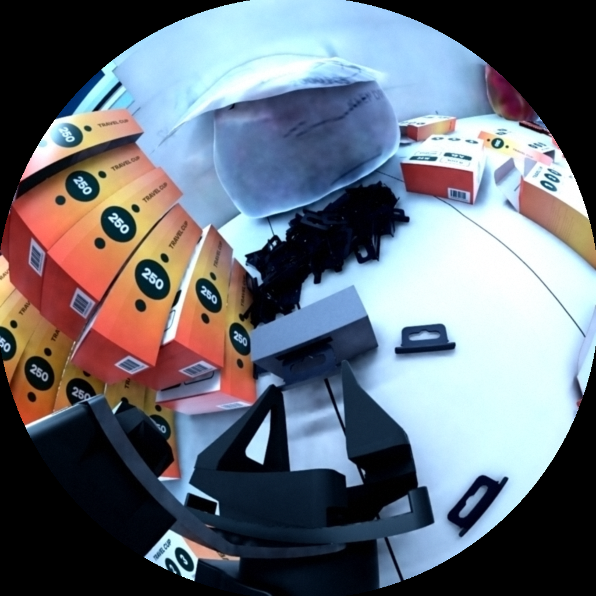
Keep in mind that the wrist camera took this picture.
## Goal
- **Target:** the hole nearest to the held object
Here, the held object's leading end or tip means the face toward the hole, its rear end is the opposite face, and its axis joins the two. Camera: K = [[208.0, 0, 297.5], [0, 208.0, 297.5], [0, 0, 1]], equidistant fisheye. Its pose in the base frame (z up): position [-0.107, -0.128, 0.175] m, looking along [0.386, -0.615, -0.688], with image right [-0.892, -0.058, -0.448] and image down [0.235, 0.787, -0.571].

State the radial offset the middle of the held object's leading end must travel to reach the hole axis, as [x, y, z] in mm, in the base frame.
[0.7, 0.2, 2.2]
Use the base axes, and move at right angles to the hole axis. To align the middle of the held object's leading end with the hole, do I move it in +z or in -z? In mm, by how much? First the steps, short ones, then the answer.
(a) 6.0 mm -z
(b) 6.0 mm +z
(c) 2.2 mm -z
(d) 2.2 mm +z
Move right ≈ -1.4 mm, along [-0.91, -0.21, -0.35]
Move away from the camera ≈ -1.8 mm, along [0.34, 0.08, -0.94]
z: -1.4 × -0.35 + -1.8 × -0.94 = 2.2 mm
Final answer: d
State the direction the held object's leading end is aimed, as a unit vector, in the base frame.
[0.22, -0.98, -0.01]
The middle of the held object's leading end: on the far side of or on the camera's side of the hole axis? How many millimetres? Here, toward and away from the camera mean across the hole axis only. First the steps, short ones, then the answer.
Leading end at (305, 351), hole at (303, 349)
Gap along the axis ≈ 1.0 mm
Pushed straight in, it lands at (305, 350)
Its miss has a component of 1.1 px away from the camera
Scale that way ≈ 0.64 px/mm
Offset = 1.1 / 0.64 = 1.7 mm
Final answer: 1.7 mm to the far side
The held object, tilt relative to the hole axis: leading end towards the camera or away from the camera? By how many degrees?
0°
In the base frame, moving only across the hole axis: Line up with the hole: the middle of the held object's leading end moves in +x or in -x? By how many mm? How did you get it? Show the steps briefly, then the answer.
Move right ≈ -1.4 mm, along [-0.91, -0.21, -0.35]
Move away from the camera ≈ -1.8 mm, along [0.34, 0.08, -0.94]
x: -1.4 × -0.91 + -1.8 × 0.34 = 0.7 mm
Final answer: 0.7 mm +x
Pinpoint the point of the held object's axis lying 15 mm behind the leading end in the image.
(308, 369)
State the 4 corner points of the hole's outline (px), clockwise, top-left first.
(274, 357), (330, 336), (333, 340), (279, 360)
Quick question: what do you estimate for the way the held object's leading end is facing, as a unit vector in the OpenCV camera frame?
[-0.14, -0.71, 0.69]
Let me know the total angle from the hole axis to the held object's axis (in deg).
1
